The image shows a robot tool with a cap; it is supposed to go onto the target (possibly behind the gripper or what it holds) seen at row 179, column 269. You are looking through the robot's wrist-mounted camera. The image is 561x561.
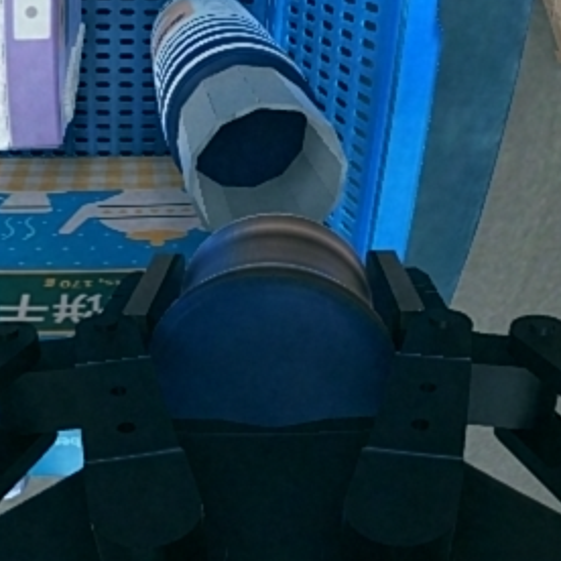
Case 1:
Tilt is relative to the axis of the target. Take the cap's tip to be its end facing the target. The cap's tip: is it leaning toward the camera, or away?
away
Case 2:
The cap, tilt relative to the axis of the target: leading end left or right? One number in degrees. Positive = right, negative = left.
10
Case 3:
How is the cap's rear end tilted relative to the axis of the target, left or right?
Left
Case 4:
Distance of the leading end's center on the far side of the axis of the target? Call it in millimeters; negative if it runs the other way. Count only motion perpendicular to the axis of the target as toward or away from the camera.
24.8
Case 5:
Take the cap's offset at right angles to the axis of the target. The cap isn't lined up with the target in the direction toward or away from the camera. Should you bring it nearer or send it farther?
Nearer
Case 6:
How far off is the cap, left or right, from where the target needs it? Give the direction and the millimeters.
10.0 mm left
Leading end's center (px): (276, 302)
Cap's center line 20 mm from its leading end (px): (273, 343)
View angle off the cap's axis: 27°
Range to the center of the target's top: 15.5 cm
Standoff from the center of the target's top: 14.5 mm
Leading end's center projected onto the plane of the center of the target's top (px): (264, 270)
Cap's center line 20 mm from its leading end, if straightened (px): (295, 354)
